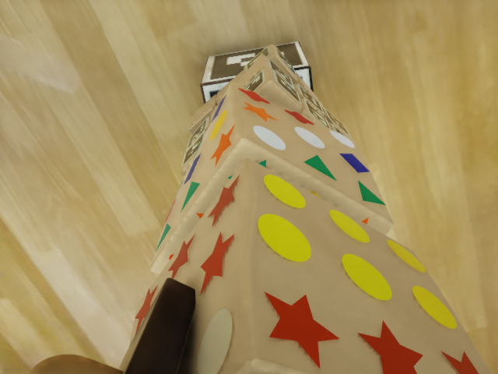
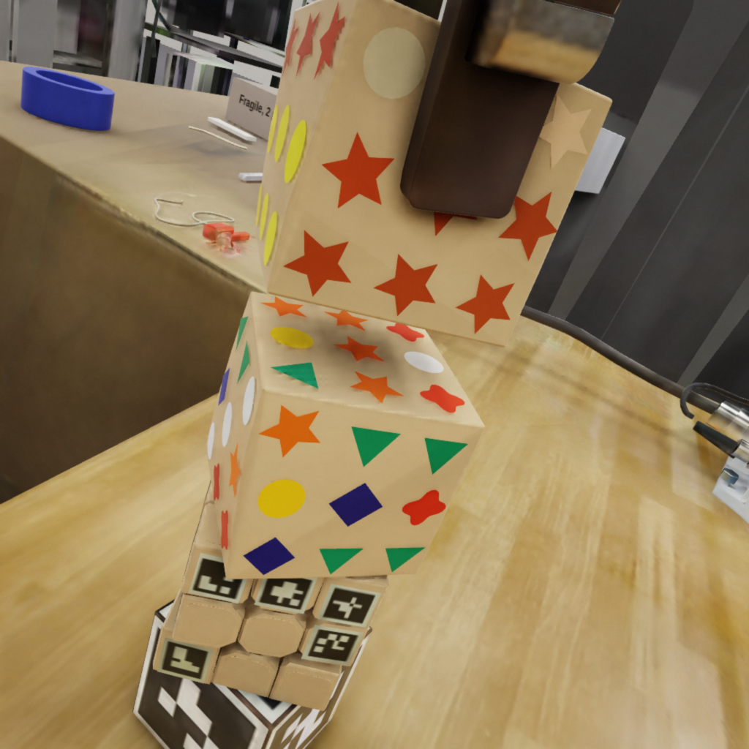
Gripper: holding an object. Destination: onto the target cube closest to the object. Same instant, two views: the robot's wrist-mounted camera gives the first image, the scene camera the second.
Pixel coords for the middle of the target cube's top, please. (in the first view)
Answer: (268, 251)
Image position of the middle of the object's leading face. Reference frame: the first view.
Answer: (273, 276)
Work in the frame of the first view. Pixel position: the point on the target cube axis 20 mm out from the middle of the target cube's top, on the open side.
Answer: (272, 294)
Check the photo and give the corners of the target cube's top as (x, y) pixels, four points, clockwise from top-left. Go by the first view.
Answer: (240, 136), (396, 227), (291, 339), (147, 273)
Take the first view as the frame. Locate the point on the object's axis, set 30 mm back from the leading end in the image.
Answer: (289, 369)
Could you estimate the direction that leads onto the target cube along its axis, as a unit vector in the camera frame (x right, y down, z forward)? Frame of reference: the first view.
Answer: [-0.01, -0.49, 0.87]
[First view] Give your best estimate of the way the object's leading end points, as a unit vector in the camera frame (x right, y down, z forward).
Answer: [-0.07, -0.53, 0.85]
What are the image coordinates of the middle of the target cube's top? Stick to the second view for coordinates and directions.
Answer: (360, 349)
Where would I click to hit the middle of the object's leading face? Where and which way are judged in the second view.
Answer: (366, 286)
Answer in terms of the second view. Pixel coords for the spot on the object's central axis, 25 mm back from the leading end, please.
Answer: (397, 187)
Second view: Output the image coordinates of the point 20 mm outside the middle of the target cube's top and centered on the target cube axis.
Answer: (383, 282)
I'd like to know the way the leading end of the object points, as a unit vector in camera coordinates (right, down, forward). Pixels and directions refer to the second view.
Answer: [-0.30, 0.88, 0.36]
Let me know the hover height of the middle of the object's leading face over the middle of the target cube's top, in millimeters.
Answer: 19 mm
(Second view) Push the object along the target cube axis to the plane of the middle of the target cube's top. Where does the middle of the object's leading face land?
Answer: (345, 350)
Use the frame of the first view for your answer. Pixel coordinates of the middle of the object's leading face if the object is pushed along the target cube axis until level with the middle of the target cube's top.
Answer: (270, 236)
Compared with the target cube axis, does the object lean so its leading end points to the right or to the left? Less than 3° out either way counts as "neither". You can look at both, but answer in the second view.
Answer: neither
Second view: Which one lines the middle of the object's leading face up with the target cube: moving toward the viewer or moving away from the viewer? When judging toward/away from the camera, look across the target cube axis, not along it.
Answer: away
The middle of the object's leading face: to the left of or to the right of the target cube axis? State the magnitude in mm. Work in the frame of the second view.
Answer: left, 4 mm
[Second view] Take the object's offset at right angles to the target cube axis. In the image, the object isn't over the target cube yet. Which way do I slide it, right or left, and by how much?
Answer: Right, 4 mm
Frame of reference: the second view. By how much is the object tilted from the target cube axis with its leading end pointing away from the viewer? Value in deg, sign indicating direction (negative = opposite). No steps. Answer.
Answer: -4
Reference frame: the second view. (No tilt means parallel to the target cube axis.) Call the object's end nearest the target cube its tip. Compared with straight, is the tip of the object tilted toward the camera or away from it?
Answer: The tip is tilted 4° toward the camera.
